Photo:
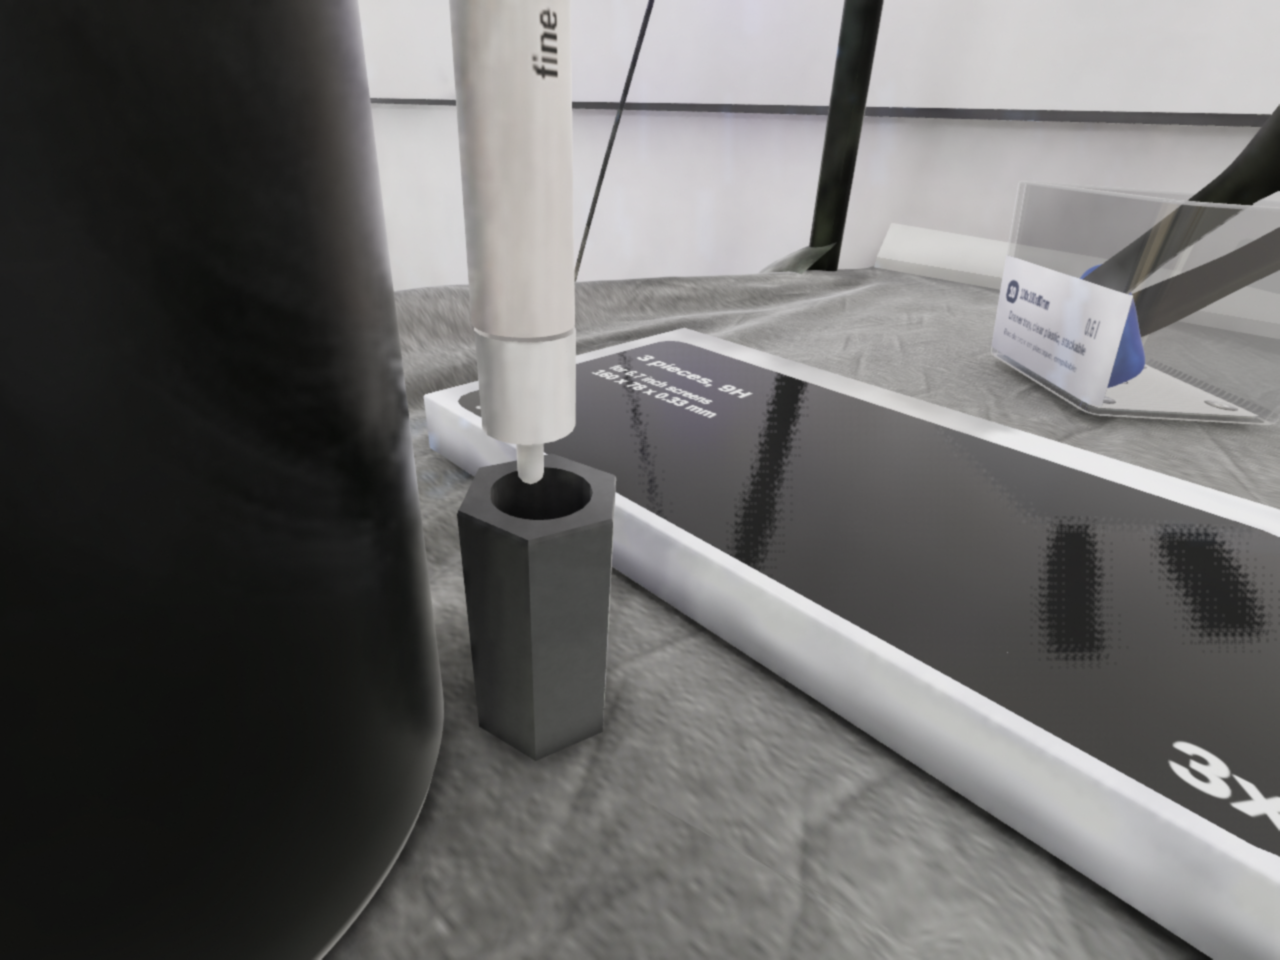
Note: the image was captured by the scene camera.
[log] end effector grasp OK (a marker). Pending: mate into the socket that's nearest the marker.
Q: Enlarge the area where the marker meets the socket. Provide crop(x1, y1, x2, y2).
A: crop(140, 90, 760, 710)
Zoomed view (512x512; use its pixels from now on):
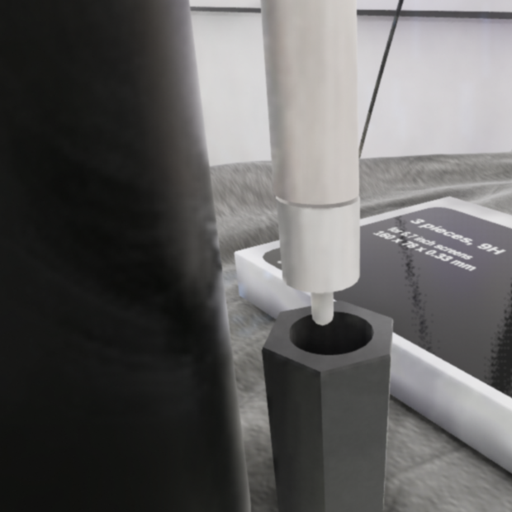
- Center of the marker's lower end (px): (323, 323)
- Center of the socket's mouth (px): (331, 331)
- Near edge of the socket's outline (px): (332, 355)
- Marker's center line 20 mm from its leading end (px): (318, 205)
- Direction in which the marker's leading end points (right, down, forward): [-0.06, 0.86, 0.51]
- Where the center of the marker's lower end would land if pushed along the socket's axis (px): (323, 339)
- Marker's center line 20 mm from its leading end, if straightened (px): (319, 204)
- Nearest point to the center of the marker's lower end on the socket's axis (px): (331, 316)

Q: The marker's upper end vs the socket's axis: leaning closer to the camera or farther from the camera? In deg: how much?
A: 0.5 degrees closer

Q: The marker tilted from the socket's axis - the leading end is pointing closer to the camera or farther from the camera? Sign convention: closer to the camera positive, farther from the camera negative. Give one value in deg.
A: -0.5

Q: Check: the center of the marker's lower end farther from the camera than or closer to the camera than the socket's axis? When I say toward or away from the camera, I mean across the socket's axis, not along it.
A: Closer

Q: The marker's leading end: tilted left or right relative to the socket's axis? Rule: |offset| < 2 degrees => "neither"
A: neither

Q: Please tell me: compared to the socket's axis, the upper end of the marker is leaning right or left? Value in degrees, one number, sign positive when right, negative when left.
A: -0.4
